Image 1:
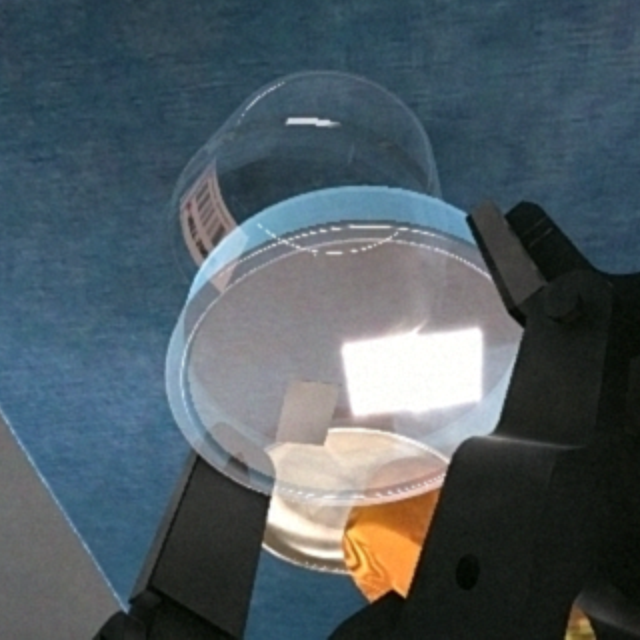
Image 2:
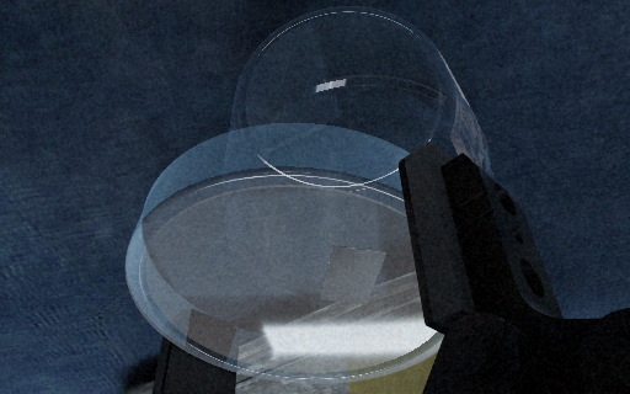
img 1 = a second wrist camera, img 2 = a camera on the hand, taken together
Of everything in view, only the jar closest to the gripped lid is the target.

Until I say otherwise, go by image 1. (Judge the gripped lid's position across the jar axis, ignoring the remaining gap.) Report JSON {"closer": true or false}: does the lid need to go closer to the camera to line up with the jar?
{"closer": true}

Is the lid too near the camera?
No

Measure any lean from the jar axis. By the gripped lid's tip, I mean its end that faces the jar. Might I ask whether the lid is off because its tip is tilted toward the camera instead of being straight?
No

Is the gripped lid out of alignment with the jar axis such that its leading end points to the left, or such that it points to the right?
left

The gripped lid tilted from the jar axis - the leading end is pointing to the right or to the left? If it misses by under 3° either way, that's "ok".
left
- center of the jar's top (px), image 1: [300, 278]
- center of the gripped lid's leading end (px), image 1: [359, 337]
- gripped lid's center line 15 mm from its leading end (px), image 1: [362, 388]
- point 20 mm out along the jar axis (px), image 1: [285, 334]
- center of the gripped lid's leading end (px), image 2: [304, 255]
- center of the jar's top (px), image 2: [361, 226]
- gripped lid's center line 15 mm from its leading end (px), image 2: [299, 303]
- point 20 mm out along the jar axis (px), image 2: [371, 279]
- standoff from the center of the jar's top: 14.7 mm
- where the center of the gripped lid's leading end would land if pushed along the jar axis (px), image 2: [302, 217]
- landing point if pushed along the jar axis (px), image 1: [362, 296]

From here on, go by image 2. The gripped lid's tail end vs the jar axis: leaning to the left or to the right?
left

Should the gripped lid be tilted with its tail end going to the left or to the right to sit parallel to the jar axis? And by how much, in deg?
right, 6.0°

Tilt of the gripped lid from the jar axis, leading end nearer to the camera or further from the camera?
nearer

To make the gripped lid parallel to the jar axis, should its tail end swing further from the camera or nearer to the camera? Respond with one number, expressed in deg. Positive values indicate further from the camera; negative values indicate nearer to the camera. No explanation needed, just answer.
-1.8
